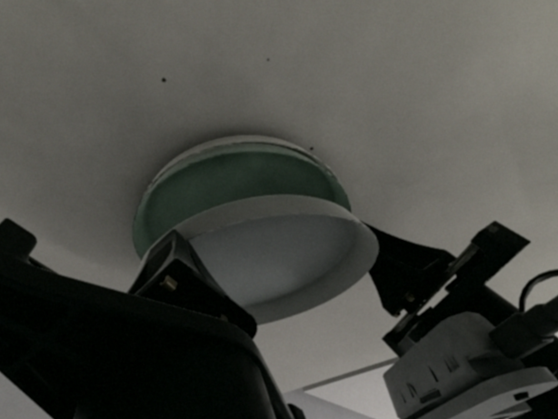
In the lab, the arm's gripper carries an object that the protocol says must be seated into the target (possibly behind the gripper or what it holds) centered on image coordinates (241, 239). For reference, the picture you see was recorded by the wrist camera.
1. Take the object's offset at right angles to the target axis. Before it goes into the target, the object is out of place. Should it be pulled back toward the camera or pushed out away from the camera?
Pulled back
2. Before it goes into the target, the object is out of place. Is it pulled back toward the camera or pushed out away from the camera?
Pushed out
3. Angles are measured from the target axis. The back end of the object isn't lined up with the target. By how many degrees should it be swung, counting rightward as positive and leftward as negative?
-4°
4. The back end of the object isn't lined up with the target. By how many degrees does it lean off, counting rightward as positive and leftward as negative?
+4°
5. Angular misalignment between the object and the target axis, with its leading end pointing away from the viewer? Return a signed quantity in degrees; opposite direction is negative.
-8
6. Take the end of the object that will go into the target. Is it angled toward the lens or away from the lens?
Toward the lens
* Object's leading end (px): [249, 262]
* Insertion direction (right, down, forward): [-0.06, -0.64, 0.77]
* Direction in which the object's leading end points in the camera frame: [-0.15, -0.72, 0.68]
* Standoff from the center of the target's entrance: 22 mm
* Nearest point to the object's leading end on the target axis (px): [244, 260]
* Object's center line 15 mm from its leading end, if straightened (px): [252, 278]
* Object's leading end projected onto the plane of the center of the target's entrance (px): [245, 240]
